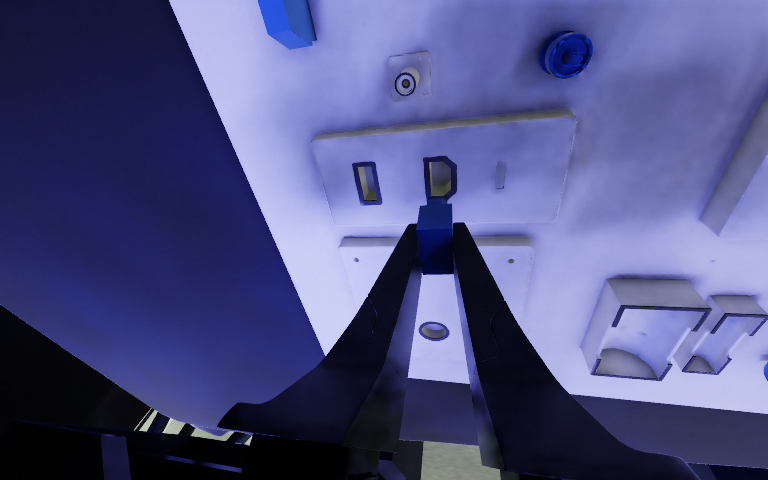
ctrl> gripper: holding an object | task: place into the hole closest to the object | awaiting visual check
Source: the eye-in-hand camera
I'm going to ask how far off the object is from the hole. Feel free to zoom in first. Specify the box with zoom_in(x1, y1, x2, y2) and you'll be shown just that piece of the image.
zoom_in(360, 100, 530, 270)
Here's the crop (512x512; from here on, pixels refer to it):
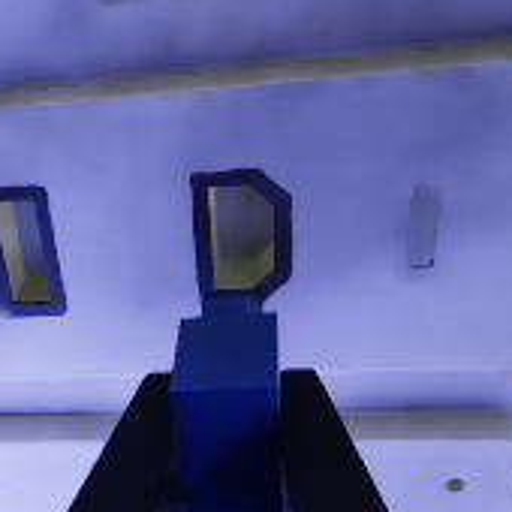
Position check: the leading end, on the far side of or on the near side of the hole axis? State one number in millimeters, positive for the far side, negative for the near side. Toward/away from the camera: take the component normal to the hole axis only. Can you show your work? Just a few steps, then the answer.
Leading end at (237, 340), hole at (242, 240)
Gap along the axis ≈ 26.3 mm
Pushed straight in, it lands at (244, 256)
Its miss has a component of 16.2 px to the far side
Scale that way ≈ 5.67 px/mm
Offset = 16.2 / 5.67 = 2.9 mm
So: 2.9
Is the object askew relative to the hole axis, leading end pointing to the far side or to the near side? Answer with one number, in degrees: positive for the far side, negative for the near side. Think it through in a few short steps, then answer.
If it were straight, the object would be seen about 31° from end-on
It's seen about 32° from end-on
Its rear end leans 32 - 31 = 1° to the far side, so its leading end points to the near side
So: -1
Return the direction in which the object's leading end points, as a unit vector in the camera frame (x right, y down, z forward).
[0.17, -0.60, 0.78]
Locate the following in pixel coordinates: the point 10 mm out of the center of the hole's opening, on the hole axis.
(239, 268)
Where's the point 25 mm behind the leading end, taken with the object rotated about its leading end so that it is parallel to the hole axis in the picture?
(228, 450)
